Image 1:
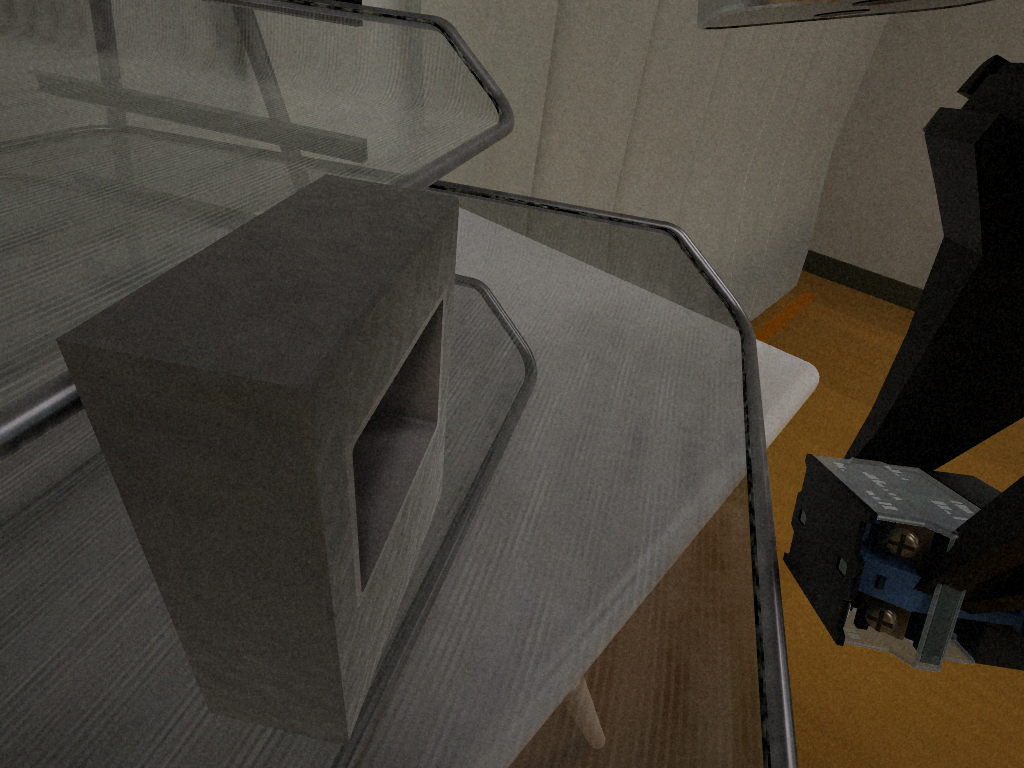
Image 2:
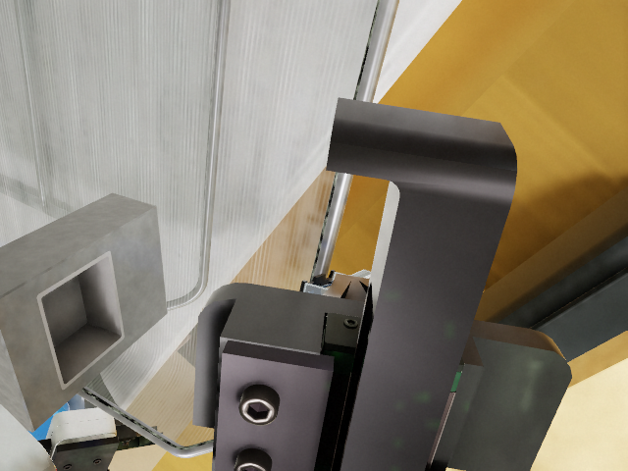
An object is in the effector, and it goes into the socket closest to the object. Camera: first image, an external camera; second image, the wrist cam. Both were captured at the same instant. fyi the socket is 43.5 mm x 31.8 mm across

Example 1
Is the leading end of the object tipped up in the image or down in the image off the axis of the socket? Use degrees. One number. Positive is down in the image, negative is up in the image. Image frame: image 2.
-3
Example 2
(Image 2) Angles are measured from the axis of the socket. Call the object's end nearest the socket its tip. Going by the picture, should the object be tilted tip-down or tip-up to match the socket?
tip-down
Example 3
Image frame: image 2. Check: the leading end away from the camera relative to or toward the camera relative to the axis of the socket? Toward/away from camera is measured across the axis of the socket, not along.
away
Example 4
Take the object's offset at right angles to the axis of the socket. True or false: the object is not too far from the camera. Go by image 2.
False
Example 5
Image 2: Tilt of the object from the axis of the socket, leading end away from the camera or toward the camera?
away
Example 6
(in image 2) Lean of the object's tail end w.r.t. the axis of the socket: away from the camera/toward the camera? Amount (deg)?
toward, 4°
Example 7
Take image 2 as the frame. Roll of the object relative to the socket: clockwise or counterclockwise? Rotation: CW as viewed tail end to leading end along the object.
clockwise
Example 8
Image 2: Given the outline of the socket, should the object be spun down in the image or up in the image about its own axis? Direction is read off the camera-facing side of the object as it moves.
down
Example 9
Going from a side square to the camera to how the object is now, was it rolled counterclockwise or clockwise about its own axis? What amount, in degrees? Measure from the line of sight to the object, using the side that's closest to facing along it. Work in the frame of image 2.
counterclockwise, 21°
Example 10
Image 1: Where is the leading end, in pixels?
x=820, y=539
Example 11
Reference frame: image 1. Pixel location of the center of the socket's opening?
x=406, y=433
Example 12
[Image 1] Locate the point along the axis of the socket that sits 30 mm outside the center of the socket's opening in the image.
x=576, y=468
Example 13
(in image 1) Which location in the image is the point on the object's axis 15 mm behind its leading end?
x=894, y=550
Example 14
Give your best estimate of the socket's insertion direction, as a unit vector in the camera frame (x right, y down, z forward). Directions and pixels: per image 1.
[-0.98, -0.19, 0.07]
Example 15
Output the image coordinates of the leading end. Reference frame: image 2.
x=308, y=315
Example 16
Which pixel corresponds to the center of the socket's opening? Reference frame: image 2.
x=86, y=319
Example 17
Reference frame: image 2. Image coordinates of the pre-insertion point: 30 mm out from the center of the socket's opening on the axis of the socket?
x=147, y=344
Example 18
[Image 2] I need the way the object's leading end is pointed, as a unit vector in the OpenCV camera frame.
[-0.89, -0.28, 0.37]
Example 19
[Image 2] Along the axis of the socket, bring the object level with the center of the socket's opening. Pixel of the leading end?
x=123, y=252
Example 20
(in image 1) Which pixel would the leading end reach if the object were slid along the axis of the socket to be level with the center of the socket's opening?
x=432, y=459
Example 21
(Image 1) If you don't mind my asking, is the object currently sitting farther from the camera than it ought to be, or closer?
farther
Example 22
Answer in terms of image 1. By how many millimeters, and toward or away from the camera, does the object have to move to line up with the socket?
30 mm toward the camera.
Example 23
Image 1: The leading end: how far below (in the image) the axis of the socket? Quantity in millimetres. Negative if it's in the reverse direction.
4
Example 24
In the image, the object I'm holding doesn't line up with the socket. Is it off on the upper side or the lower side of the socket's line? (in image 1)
lower
